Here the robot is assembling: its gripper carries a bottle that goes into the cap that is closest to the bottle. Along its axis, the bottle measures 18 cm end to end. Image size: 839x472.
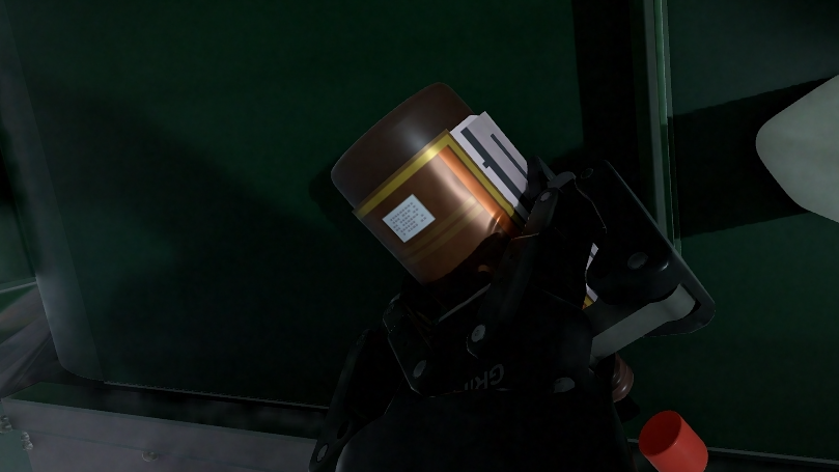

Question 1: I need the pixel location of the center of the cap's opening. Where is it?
[659, 432]
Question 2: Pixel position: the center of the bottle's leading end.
[615, 384]
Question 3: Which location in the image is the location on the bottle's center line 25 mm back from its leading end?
[588, 353]
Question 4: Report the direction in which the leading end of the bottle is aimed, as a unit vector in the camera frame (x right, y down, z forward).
[0.64, 0.74, 0.19]
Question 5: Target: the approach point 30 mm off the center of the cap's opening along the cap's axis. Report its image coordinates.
[619, 387]
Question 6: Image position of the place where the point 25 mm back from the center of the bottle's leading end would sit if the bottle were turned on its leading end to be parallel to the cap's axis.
[584, 349]
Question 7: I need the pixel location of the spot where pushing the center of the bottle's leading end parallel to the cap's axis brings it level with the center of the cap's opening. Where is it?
[651, 424]
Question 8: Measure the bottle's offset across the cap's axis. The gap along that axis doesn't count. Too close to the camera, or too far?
Too far.
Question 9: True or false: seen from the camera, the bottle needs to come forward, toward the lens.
True
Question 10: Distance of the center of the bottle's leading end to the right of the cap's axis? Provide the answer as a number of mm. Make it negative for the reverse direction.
0
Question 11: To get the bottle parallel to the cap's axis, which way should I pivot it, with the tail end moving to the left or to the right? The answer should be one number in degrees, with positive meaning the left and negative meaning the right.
0
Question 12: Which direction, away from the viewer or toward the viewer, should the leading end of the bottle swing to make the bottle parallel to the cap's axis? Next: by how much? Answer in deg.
toward, 14°
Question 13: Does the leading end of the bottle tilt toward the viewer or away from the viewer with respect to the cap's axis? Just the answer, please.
away
